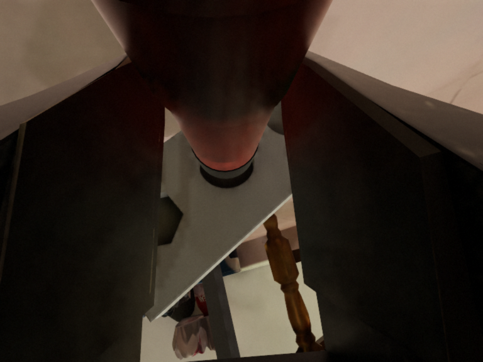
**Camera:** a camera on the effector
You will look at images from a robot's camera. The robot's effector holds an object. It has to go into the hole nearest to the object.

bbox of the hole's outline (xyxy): [198, 136, 254, 188]
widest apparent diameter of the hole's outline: 56 px
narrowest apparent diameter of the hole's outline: 51 px
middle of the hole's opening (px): (226, 161)
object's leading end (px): (225, 150)
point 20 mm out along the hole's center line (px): (225, 147)

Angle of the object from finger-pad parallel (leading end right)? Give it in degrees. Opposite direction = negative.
0.3
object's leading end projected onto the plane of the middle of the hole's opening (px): (225, 161)
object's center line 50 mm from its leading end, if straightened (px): (223, 96)

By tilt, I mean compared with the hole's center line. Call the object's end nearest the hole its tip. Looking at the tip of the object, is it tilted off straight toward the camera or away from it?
Away
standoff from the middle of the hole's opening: 15 mm
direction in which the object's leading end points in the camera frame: [-0.05, 0.17, 0.98]
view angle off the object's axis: 16.5°
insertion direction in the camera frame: [-0.04, 0.35, 0.94]
